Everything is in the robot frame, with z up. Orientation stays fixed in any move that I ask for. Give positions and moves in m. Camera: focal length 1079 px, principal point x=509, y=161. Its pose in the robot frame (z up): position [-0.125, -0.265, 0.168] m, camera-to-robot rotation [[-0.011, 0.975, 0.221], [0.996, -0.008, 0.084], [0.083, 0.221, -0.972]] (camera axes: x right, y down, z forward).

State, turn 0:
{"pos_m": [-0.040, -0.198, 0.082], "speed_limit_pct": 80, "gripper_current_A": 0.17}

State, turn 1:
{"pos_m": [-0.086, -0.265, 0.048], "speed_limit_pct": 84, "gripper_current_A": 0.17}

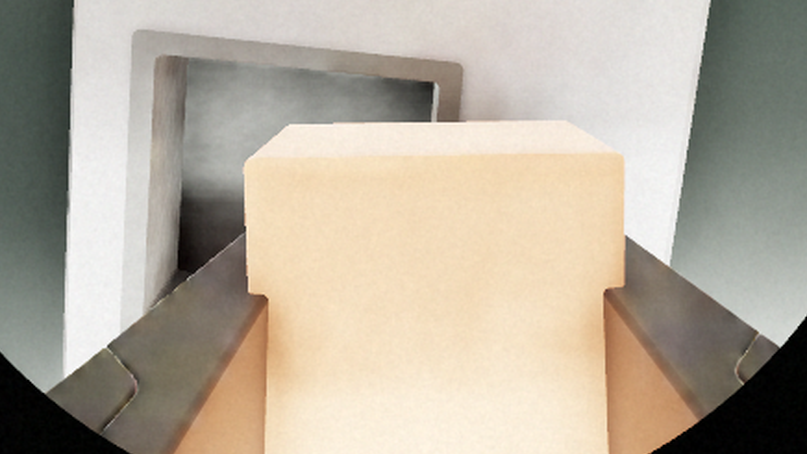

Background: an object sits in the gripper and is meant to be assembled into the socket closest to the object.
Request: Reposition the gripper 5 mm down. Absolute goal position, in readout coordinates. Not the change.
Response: [-0.086, -0.265, 0.043]
